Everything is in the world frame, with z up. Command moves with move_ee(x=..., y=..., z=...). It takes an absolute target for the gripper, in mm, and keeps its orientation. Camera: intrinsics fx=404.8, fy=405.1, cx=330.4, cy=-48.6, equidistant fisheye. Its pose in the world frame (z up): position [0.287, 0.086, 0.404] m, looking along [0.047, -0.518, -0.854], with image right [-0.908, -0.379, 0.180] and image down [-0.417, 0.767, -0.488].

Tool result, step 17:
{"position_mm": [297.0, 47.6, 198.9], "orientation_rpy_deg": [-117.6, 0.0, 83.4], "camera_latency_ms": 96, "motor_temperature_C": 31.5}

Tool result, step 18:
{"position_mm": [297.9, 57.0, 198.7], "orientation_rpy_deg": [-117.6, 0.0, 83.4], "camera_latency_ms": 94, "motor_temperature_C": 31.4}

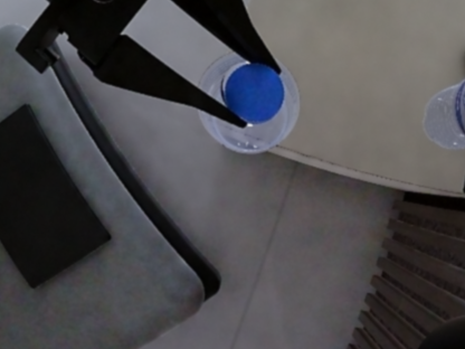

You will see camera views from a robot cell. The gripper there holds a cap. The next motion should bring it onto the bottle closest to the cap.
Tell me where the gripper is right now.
[297.9, 57.0, 198.7]
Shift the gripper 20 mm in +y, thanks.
move_ee(x=297.9, y=77.0, z=198.7)
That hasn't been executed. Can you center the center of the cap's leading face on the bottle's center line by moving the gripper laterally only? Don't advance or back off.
move_ee(x=303.4, y=53.1, z=198.7)
